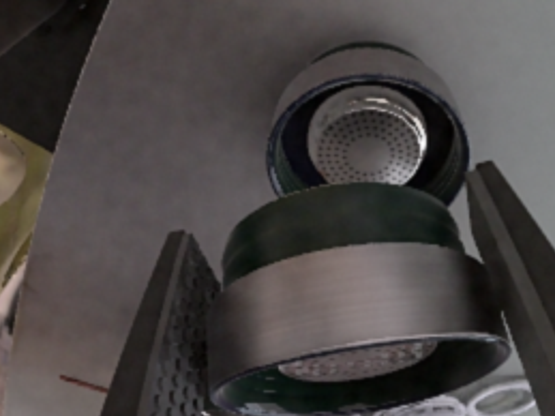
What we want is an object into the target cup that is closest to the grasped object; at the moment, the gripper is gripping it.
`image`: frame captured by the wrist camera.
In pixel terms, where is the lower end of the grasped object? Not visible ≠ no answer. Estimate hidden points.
x=340, y=249
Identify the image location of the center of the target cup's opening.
x=369, y=167
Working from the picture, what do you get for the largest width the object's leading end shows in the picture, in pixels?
231
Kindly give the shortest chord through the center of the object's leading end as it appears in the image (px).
112
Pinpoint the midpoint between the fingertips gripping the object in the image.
x=333, y=211
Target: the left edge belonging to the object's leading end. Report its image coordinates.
x=227, y=263
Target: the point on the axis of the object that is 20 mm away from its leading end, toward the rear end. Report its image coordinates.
x=352, y=321
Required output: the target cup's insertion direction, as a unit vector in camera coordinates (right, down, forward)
[-0.02, -0.56, 0.83]
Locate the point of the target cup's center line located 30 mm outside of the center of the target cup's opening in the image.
x=373, y=231
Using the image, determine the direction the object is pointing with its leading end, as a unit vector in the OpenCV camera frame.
[-0.16, -0.75, 0.64]
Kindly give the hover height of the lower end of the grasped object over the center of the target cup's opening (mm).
41.9
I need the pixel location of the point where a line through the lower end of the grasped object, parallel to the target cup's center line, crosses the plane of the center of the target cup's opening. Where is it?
x=341, y=155
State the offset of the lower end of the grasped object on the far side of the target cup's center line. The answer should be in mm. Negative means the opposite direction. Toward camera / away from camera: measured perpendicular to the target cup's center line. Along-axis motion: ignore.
-5.2
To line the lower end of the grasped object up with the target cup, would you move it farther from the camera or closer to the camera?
Farther
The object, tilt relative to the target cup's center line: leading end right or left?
Left
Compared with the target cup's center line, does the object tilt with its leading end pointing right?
No
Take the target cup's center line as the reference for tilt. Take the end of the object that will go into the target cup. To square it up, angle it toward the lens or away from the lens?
Away from the lens
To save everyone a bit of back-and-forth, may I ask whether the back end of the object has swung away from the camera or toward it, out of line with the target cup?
Away
